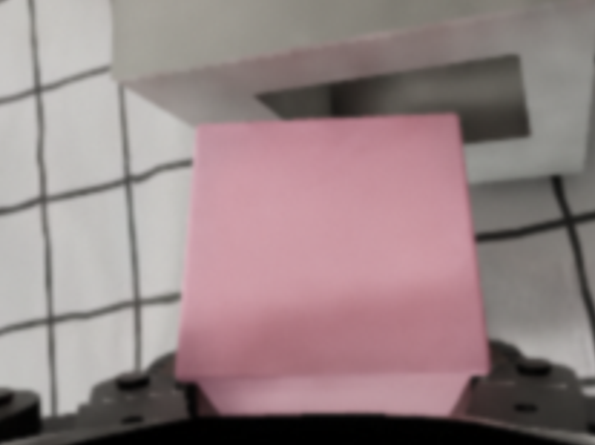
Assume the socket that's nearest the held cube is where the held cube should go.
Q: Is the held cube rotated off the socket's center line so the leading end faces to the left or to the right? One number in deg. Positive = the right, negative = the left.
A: -1

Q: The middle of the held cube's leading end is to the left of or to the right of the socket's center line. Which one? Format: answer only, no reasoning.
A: left

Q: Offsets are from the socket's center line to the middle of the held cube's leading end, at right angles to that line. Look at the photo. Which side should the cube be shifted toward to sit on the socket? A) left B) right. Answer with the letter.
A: B

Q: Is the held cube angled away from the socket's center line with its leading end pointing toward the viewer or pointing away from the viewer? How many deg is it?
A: away, 17°

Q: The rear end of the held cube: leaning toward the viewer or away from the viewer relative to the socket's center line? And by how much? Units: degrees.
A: toward, 17°

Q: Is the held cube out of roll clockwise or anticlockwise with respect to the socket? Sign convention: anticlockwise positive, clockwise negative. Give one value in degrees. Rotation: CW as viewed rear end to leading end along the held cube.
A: -17

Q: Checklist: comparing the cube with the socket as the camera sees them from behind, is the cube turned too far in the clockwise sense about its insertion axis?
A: Yes

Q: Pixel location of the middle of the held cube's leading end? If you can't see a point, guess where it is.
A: (330, 183)

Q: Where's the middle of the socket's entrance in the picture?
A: (406, 117)

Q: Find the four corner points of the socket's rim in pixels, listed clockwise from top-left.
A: (251, 94), (519, 53), (532, 136), (332, 160)

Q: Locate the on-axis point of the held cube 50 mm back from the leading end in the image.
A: (336, 409)

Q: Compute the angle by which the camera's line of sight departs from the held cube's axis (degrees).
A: 58°

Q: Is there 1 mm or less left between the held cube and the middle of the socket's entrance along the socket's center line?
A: no

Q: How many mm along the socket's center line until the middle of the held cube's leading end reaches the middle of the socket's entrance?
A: 15 mm

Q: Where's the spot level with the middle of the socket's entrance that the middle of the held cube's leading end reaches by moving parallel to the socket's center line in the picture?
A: (328, 118)

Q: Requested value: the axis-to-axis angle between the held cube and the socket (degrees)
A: 17°
